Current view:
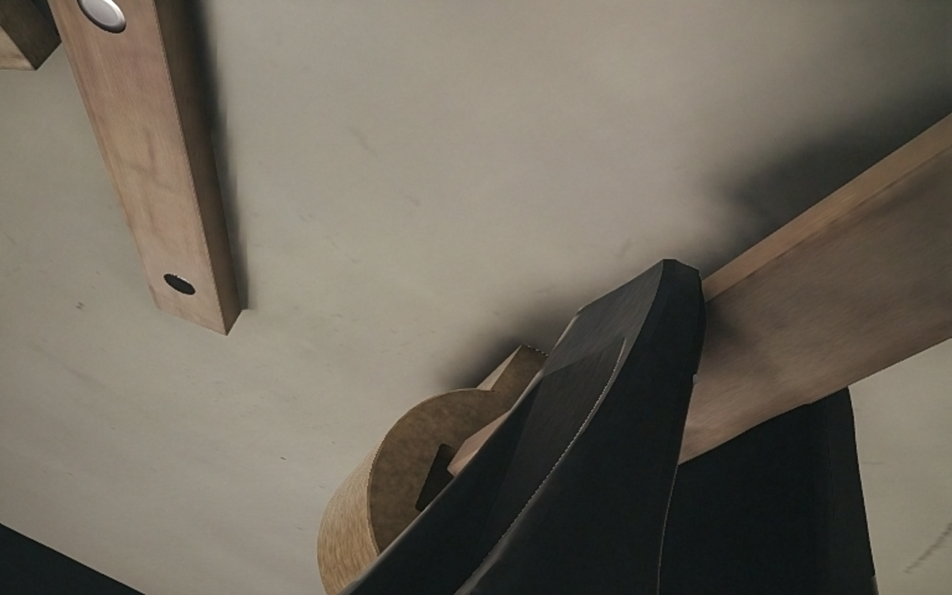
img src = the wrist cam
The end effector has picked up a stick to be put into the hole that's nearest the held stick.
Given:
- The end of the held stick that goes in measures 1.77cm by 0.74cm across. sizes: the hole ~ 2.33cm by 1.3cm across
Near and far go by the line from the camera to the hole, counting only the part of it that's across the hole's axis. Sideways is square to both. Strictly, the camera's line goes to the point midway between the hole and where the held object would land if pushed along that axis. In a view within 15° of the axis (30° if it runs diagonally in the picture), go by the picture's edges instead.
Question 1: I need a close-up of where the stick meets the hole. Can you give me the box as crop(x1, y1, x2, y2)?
crop(330, 315, 610, 595)
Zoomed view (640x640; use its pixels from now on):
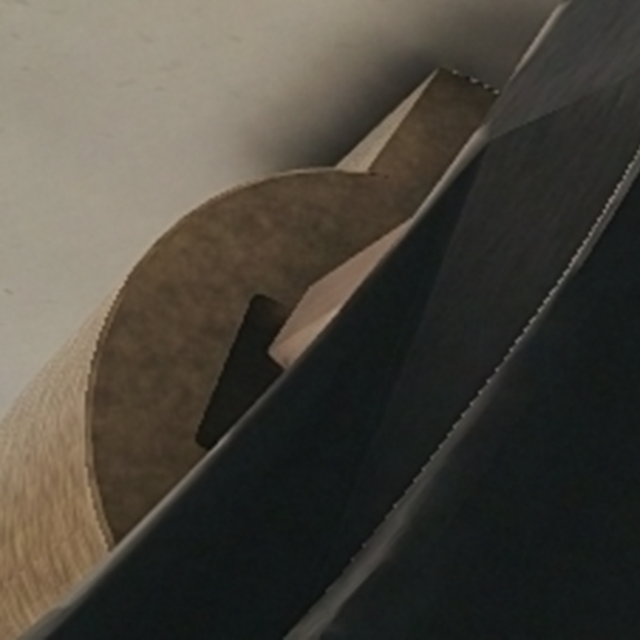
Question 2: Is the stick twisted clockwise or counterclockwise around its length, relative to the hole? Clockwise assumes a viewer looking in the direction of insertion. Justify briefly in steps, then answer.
Across its leading end, its midline runs from (287, 318) to (461, 472)
Matched to the hole, that would run from (277, 340) to (470, 450)
So it's rolled about 13° clockwise
=> Clockwise
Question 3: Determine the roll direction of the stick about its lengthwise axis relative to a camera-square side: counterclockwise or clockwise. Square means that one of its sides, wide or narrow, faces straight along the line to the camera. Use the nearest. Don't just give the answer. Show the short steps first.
Across its leading end, its midline runs from (287, 318) to (461, 472)
Square to the camera, that would run from (317, 291) to (433, 503)
So it's rolled about 24° counterclockwise
=> Counterclockwise
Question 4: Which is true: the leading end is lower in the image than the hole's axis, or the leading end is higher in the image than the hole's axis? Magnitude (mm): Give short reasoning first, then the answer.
Leading end at (375, 396), hole at (360, 432)
Gap along the axis ≈ 4.6 mm
Pushed straight in, it lands at (354, 409)
Its miss has a component of 22.8 px up in the image
Scale that way ≈ 13.43 px/mm
Offset = 22.8 / 13.43 = 1.7 mm
=> Higher, 1.7 mm
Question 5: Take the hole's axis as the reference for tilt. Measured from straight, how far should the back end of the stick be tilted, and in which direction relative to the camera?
12°, toward the camera
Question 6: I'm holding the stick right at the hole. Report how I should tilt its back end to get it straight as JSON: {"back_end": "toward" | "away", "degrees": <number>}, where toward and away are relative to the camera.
{"back_end": "toward", "degrees": 12}
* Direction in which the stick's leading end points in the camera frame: [-0.50, 0.45, 0.74]
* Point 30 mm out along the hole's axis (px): (522, 336)
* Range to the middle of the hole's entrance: 15.7 cm
